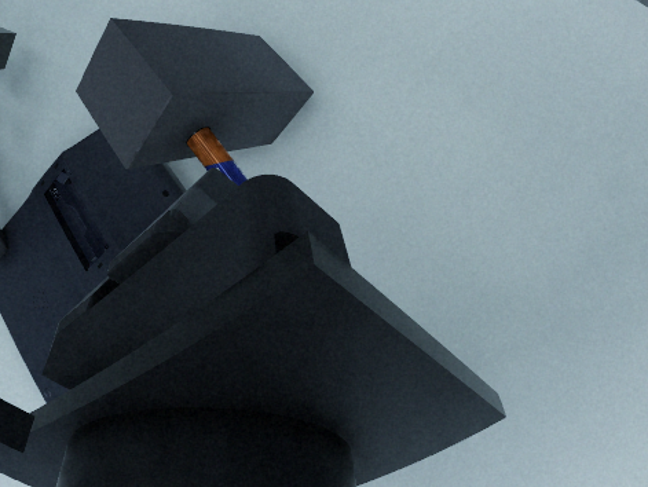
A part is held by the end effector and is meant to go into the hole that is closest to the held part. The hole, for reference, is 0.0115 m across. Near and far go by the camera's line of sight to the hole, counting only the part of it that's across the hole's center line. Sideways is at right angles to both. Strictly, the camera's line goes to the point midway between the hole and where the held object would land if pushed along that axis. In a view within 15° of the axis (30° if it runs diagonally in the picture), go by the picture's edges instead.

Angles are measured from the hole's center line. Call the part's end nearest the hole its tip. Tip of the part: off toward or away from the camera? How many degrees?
Toward, 10°

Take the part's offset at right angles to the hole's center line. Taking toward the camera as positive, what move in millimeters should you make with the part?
-5 mm

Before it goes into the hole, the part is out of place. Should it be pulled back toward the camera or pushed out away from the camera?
Pushed out

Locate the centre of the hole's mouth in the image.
(198, 137)

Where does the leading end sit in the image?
(195, 133)

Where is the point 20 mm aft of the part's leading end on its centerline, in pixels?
(227, 175)

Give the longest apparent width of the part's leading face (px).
27 px

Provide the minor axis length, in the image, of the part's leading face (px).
7 px

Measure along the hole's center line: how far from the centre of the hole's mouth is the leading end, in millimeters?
0 mm

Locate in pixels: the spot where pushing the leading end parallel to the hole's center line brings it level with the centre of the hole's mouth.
(195, 132)

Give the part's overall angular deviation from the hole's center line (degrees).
10°
